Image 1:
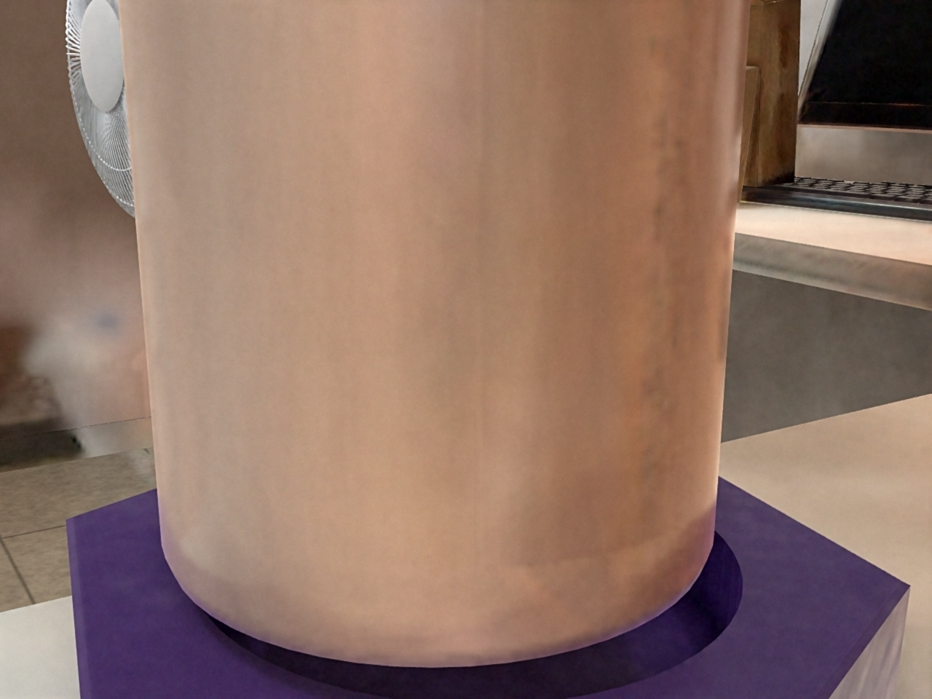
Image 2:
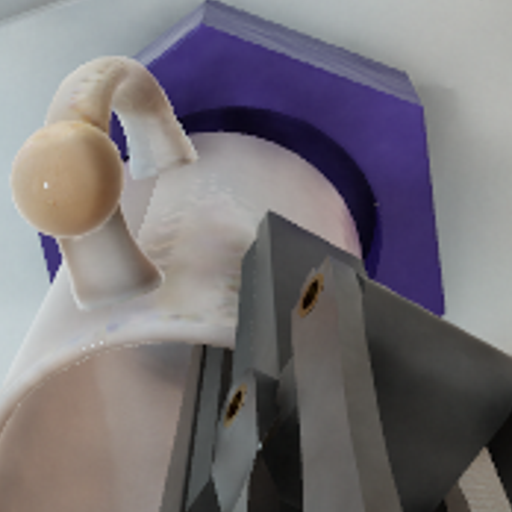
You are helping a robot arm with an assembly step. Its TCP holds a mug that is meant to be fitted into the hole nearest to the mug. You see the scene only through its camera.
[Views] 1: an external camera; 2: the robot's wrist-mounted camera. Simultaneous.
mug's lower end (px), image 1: (439, 530)
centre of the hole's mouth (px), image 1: (467, 547)
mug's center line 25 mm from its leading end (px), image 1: (438, 375)
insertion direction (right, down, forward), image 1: [-0.02, 0.97, 0.25]
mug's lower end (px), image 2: (220, 257)
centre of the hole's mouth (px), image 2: (238, 241)
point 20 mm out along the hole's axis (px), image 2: (236, 276)
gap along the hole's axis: 5 mm
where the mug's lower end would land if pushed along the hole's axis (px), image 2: (221, 249)
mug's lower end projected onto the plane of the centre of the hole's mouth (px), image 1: (439, 558)
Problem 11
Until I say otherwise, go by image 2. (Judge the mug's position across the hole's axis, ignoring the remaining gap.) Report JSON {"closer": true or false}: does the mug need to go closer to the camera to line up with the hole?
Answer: {"closer": true}
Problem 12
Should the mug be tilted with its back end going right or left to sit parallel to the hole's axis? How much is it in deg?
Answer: 1° right
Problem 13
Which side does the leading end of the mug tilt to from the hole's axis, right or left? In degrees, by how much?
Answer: 1° right
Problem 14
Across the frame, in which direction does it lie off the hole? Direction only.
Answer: left
